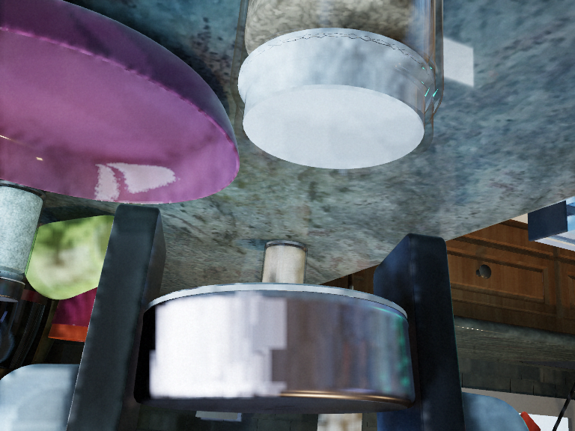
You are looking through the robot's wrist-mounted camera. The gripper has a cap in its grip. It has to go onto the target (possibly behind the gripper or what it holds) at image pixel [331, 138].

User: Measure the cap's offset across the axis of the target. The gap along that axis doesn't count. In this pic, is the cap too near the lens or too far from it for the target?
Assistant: Too near
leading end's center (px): (275, 318)

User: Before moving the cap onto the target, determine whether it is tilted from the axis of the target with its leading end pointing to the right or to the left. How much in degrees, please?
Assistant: left, 5°

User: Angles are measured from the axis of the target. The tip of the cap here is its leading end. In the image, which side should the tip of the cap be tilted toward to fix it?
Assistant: Right
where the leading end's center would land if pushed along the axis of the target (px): (295, 123)
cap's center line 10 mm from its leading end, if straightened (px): (269, 378)
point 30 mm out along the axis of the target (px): (320, 283)
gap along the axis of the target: 37.7 mm
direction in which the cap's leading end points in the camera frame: [0.01, -0.92, 0.40]
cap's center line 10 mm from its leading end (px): (274, 378)
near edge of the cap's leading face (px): (271, 280)

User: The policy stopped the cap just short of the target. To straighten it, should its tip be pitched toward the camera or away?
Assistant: Its tip should be pitched toward the camera.

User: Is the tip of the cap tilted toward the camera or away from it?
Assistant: away
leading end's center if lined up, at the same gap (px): (316, 325)
